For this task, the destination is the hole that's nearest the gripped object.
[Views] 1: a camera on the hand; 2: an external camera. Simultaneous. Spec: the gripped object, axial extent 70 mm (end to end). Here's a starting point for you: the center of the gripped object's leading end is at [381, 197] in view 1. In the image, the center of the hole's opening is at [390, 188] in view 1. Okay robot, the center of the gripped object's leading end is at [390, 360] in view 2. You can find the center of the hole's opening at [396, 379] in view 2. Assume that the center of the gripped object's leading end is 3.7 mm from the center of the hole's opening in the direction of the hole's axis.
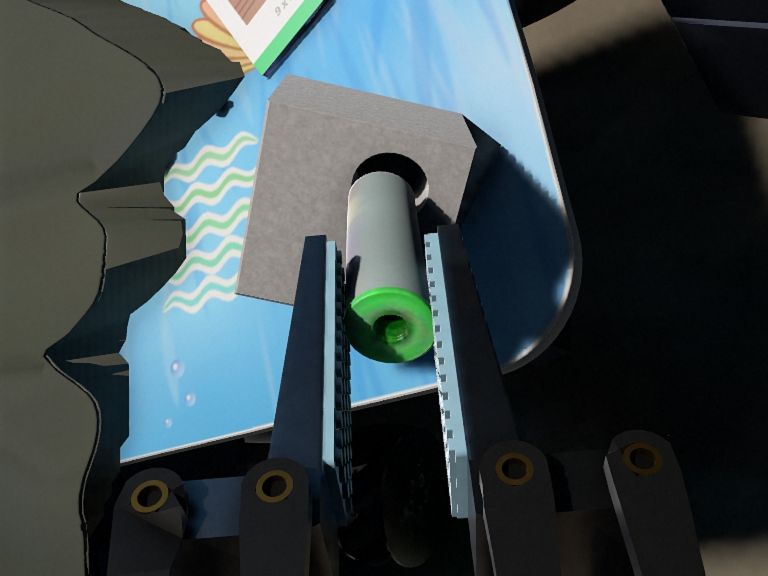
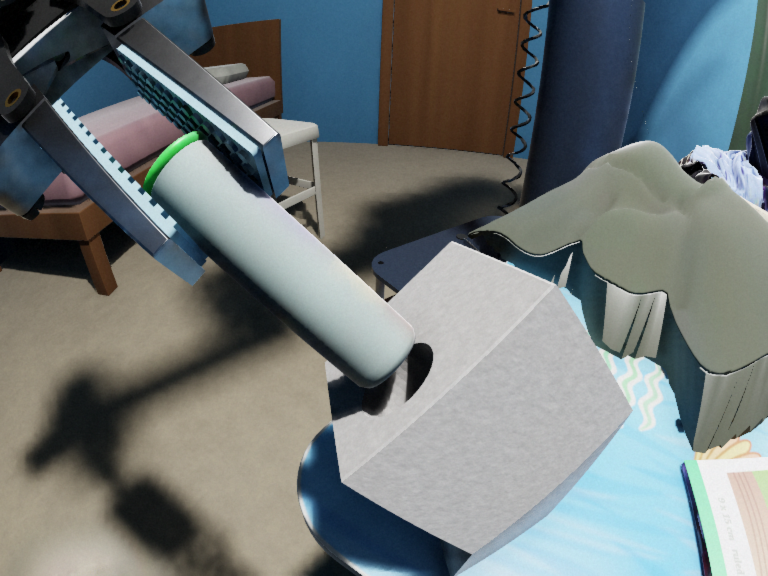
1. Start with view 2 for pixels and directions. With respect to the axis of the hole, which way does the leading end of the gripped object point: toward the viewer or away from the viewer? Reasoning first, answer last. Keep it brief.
If it were straight, the gripped object would be seen about 64° from end-on
It's seen about 72° from end-on
Its tail end leans 72 - 64 = 8° away from the viewer, so its leading end points toward the viewer
So: toward

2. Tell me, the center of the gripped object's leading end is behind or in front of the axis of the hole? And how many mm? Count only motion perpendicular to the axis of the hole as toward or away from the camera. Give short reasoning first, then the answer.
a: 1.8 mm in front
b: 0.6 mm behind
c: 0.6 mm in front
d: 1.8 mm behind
View 2: leading end at [390, 360], hole at [396, 379]
View 1: leading end at [381, 197], hole at [390, 188]
Let g be the gap along the axis, d the offset away from view 2's camera, and s the offset downward in view 2
s ≈ -2.4 mm
In view 2 it looks 4.1 mm out along the axis: 0.88 g + 0.48 d + 0.01 s = 4.1
In view 1 it looks 2.6 mm out along the axis: 0.27 g + 0.96 d + 0.06 s = 2.6
Solving: g = 3.7 mm, d = 1.8 mm
So: d
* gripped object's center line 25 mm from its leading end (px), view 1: [383, 237]
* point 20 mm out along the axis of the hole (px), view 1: [390, 208]
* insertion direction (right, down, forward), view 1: [0.00, -0.38, 0.92]
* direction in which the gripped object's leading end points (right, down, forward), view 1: [-0.02, -0.51, 0.86]
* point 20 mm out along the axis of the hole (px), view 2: [336, 325]
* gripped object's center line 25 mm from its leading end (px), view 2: [310, 290]
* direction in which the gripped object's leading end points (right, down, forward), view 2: [0.72, 0.67, 0.18]
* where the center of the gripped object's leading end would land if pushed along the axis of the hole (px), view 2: [400, 369]
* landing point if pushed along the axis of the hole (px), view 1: [381, 194]

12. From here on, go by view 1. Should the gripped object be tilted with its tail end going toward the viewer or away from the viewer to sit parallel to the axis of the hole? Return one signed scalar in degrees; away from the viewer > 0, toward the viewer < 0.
-8

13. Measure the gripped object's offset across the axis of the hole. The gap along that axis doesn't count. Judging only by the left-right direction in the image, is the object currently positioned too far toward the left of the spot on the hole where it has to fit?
Yes

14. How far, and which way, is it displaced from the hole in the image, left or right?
2.5 mm left
